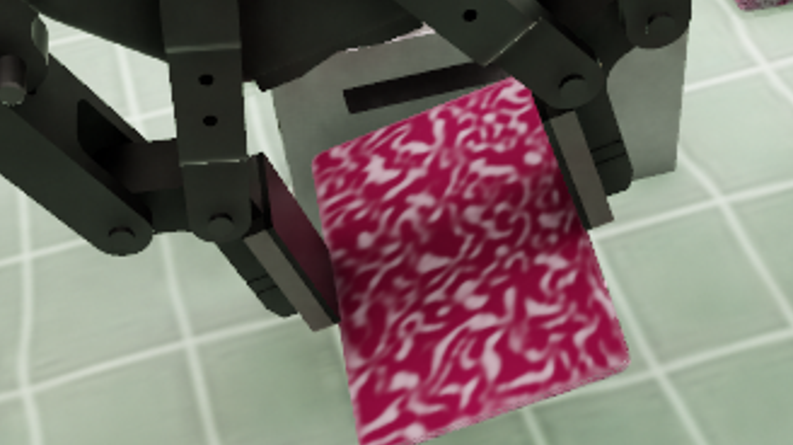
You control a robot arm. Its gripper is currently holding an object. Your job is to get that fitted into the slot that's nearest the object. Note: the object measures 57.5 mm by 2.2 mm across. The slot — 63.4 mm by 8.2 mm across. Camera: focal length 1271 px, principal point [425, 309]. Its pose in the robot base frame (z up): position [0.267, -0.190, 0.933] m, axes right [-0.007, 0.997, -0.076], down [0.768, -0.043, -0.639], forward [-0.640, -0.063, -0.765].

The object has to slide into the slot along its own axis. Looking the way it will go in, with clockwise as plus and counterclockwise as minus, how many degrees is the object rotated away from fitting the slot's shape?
-15°
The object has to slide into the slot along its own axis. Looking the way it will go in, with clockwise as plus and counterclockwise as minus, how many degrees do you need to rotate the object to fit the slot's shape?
+15°
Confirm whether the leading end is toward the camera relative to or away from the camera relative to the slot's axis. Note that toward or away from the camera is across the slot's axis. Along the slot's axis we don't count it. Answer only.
toward
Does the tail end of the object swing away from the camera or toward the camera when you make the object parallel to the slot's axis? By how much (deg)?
1° toward
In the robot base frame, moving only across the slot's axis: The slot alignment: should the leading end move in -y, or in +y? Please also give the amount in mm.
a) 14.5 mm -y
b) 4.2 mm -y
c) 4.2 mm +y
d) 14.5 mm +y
d
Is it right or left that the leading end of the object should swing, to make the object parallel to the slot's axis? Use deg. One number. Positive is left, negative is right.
+4
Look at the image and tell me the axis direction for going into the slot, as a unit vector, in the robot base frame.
[-0.97, -0.24, 0.00]
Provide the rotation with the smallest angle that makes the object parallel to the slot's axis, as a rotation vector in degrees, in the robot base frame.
[0, -2, 4]
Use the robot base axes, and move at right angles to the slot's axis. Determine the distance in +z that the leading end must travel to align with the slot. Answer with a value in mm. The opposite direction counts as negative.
-2.3
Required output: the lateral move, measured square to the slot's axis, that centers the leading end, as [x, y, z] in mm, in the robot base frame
[-3.6, 14.5, -2.3]
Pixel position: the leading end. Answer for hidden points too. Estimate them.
[421, 112]
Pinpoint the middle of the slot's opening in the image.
[468, 75]
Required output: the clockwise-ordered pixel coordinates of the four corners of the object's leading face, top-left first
[313, 151], [527, 67], [530, 73], [317, 157]
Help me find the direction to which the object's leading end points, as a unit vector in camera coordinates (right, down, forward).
[-0.17, -0.77, 0.62]
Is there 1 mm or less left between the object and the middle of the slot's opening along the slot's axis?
no
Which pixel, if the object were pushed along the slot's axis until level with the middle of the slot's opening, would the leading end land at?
[409, 80]
